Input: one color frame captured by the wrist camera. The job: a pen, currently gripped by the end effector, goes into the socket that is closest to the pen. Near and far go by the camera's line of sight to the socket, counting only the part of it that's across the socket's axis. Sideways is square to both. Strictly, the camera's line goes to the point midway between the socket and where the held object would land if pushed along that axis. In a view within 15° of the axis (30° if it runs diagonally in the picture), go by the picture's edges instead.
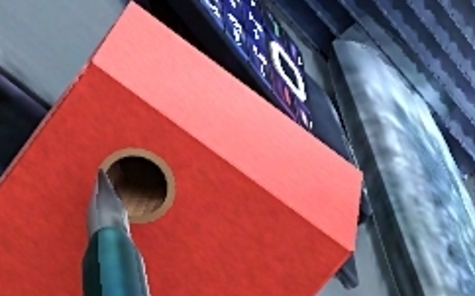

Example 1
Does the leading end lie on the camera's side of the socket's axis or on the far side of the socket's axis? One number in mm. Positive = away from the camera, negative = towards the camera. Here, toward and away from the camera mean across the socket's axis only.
-1.1

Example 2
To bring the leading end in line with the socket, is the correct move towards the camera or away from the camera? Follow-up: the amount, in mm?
1.1 mm away

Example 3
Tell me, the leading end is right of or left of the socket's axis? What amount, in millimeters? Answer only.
6.5 mm left

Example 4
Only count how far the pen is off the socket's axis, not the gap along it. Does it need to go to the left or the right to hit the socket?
right

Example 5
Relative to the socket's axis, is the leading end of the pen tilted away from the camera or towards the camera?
towards

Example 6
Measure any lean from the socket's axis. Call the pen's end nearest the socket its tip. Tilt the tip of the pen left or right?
Right

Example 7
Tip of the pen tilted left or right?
Left

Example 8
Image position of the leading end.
[100, 170]

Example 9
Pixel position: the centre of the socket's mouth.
[135, 186]

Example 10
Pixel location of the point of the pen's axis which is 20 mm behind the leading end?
[108, 235]

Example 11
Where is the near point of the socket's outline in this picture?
[149, 159]

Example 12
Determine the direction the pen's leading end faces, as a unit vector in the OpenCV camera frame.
[-0.14, -0.56, 0.82]

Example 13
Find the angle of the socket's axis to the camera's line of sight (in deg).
23.7

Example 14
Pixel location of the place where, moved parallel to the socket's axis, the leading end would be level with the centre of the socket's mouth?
[103, 163]
